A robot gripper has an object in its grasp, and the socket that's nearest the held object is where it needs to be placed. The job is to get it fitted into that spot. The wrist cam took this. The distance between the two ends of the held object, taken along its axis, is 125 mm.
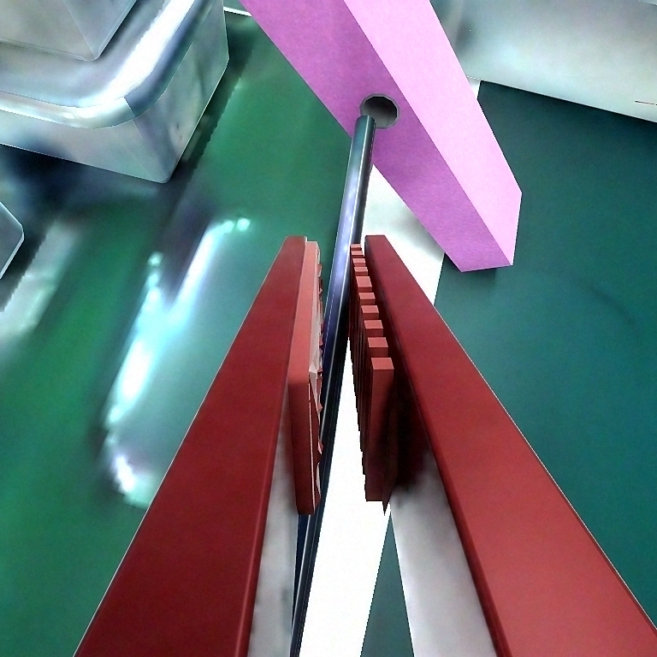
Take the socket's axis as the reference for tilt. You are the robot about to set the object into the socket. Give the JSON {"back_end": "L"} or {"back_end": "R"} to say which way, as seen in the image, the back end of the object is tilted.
{"back_end": "R"}

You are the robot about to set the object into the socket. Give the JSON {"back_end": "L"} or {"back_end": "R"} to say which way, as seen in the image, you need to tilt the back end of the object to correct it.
{"back_end": "L"}

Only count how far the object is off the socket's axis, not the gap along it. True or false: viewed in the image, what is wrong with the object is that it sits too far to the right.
False

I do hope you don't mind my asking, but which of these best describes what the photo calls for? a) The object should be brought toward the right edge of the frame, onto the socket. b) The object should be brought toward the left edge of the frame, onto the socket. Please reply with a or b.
a

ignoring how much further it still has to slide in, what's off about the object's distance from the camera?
it's too far
